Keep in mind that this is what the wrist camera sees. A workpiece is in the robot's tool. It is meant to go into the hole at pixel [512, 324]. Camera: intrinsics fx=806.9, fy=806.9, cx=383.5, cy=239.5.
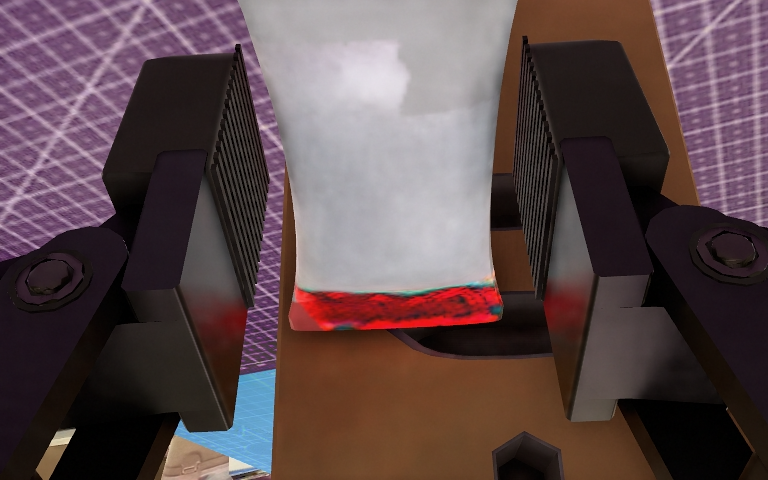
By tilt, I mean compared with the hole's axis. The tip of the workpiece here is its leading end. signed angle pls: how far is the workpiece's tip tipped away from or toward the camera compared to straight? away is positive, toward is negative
-10°

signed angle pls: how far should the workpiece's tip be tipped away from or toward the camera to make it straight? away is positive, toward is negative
+10°

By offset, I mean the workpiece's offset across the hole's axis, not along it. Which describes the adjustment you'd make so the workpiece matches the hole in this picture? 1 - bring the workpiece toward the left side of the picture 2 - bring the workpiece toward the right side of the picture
2

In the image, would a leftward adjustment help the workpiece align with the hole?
No

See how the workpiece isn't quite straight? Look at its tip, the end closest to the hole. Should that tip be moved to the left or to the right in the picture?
Left

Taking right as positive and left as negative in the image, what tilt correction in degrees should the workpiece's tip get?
-3°

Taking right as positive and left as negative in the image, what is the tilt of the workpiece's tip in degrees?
3°

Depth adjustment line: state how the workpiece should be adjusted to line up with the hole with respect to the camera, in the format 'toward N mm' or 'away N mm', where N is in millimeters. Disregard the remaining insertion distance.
away 3.2 mm
